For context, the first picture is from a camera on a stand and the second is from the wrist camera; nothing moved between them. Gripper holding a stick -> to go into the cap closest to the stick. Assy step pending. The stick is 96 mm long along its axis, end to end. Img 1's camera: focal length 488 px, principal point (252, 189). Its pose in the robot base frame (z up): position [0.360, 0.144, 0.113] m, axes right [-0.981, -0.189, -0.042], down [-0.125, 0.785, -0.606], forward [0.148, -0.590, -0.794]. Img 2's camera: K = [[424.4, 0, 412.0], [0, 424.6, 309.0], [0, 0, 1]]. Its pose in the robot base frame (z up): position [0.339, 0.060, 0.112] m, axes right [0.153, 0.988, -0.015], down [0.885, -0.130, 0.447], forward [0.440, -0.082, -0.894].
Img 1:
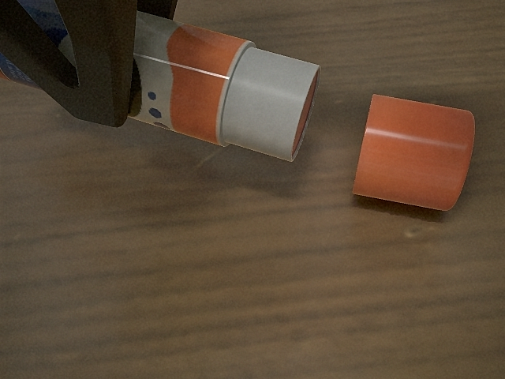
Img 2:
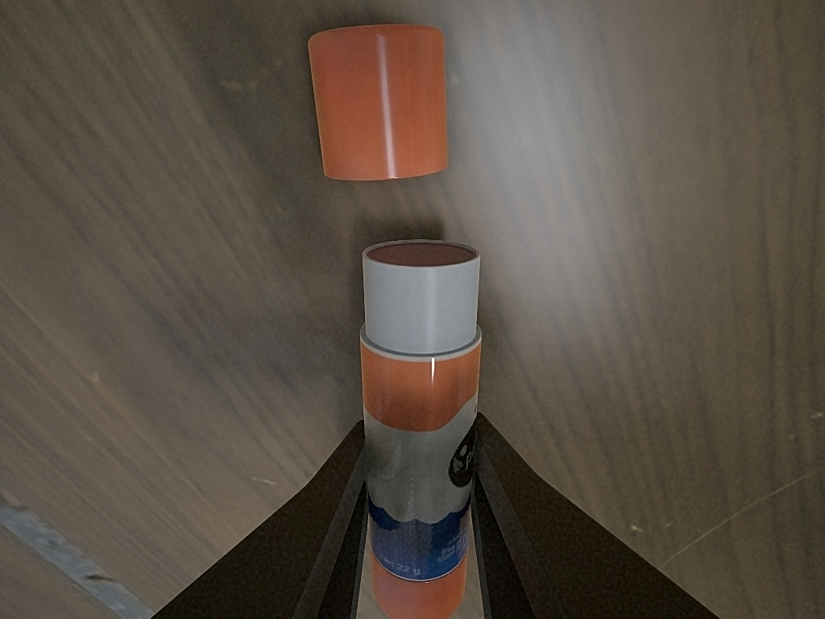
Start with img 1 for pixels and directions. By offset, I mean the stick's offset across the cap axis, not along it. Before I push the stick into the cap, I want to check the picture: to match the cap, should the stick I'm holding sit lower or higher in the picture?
lower

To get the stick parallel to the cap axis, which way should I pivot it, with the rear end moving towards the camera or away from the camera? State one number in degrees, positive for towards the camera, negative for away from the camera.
-2

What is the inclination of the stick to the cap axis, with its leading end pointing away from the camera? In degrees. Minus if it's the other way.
2

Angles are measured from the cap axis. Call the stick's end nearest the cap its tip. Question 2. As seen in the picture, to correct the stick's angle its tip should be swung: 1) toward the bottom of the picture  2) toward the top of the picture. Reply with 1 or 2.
2

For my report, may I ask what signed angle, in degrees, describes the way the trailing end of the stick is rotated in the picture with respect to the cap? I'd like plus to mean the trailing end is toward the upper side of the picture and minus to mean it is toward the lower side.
+6°

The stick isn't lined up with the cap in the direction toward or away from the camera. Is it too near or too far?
Too near

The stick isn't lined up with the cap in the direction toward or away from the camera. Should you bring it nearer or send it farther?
Farther

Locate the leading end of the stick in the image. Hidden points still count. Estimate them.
(306, 114)

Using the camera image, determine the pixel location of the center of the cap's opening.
(362, 144)

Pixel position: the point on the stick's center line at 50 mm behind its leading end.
(123, 62)

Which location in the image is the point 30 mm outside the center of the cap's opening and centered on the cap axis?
(256, 125)

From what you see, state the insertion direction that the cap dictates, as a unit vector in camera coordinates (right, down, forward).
[0.96, 0.20, -0.21]

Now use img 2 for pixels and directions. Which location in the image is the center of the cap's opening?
(386, 169)

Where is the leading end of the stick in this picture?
(421, 251)

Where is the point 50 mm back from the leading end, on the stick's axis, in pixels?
(419, 448)

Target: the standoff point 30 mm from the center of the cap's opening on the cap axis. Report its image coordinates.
(395, 292)

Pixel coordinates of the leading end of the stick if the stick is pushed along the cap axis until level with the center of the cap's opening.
(417, 178)

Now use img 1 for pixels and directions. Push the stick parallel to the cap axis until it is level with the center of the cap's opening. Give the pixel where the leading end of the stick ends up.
(365, 125)

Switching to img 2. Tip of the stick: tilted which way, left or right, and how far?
3° to the right
